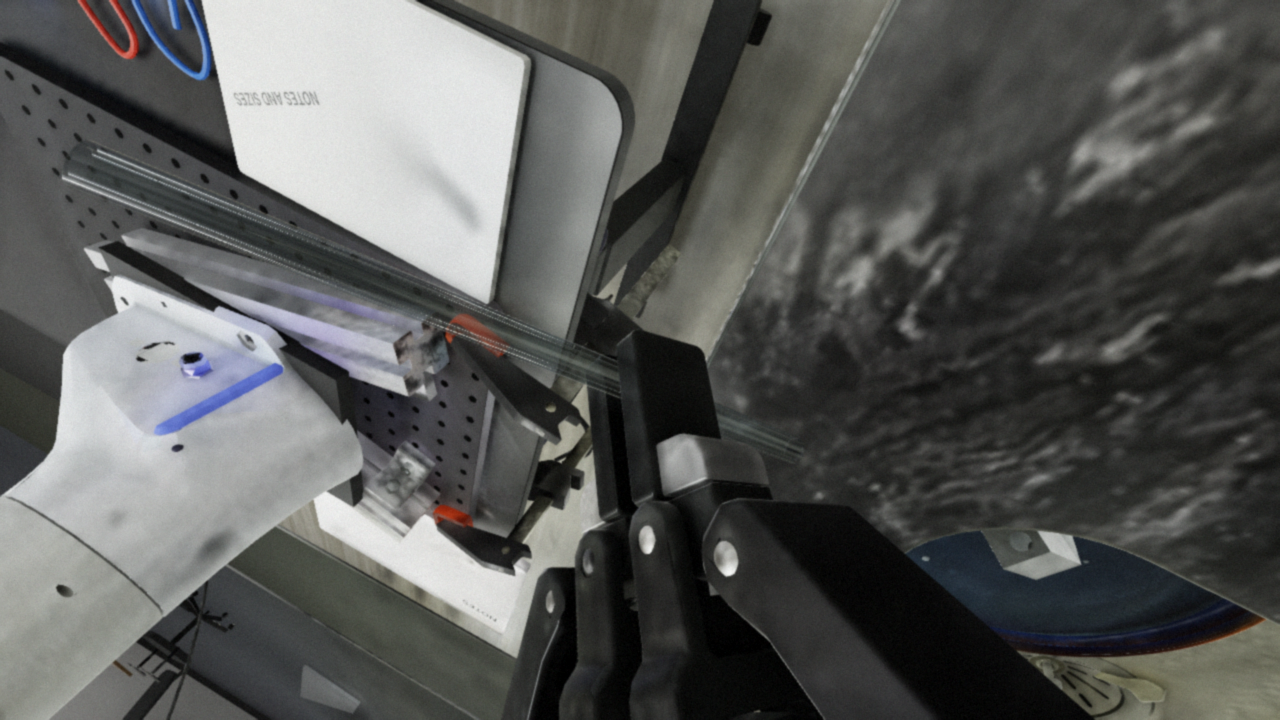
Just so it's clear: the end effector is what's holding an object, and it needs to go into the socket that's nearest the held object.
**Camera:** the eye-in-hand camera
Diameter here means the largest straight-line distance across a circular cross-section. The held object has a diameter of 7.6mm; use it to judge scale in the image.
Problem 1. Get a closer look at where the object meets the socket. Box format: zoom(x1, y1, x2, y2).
zoom(650, 140, 1140, 630)
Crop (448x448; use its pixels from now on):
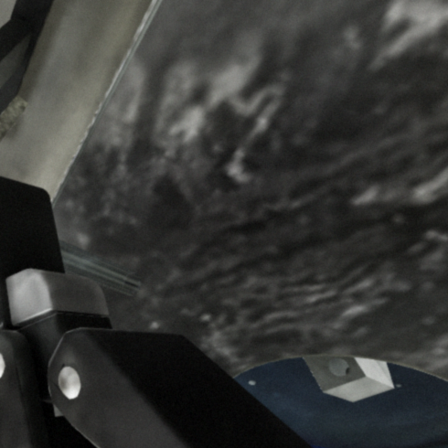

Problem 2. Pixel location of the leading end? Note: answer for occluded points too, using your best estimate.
[132, 283]

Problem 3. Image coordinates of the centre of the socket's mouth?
[338, 367]

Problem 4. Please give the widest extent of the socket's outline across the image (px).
21 px

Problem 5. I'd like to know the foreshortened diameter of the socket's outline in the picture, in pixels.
17 px

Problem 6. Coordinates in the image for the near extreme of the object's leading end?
[141, 287]

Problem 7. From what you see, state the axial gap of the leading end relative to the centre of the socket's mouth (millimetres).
166.0 mm

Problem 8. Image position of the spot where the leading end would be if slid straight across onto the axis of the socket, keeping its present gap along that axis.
[133, 281]

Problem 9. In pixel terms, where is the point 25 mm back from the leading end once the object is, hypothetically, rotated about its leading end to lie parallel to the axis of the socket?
[76, 260]

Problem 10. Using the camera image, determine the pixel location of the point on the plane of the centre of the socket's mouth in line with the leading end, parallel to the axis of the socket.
[337, 368]

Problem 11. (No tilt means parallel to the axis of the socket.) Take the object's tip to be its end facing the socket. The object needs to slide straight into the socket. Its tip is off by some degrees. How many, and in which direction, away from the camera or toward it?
7 degrees, toward the camera.
